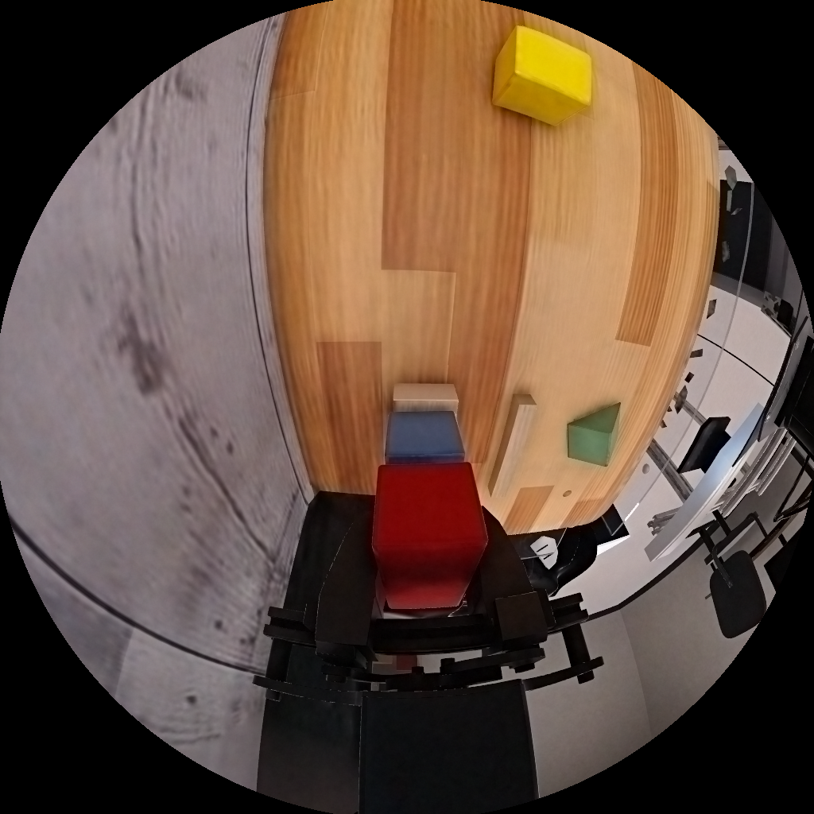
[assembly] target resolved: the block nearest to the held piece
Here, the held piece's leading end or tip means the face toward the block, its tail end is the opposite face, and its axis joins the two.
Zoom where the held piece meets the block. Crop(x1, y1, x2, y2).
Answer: crop(280, 360, 510, 590)
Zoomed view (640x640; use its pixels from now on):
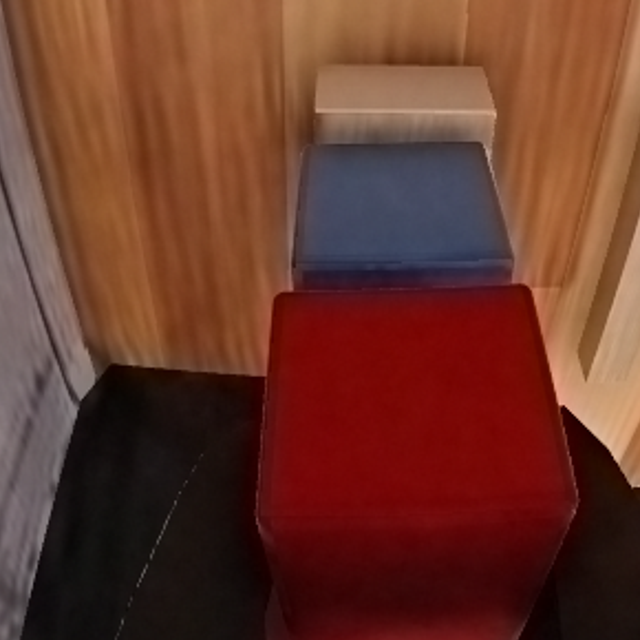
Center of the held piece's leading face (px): [397, 432]
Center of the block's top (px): [395, 402]
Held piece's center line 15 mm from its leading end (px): [402, 525]
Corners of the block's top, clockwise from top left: [283, 260], [520, 256], [473, 496], [306, 499]
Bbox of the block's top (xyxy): [283, 256, 520, 499]
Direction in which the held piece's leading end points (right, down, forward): [-0.01, -0.56, 0.83]
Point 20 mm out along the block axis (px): [401, 517]
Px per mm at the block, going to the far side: 3.9
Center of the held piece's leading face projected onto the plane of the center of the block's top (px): [395, 387]
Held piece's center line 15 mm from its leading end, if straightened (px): [402, 524]

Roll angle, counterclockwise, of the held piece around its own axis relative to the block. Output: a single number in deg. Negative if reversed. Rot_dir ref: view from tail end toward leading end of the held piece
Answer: 0.7

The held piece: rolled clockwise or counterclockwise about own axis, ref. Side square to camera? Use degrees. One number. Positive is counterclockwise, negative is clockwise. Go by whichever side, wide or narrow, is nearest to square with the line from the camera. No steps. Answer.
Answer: -3.1

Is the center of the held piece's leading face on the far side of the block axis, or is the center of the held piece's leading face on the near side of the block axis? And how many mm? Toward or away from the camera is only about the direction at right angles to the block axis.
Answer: Near side, 4 mm

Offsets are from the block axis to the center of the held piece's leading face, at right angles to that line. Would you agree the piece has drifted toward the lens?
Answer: Yes

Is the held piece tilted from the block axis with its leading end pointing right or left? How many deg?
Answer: Left, 0.3°
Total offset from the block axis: 4 mm
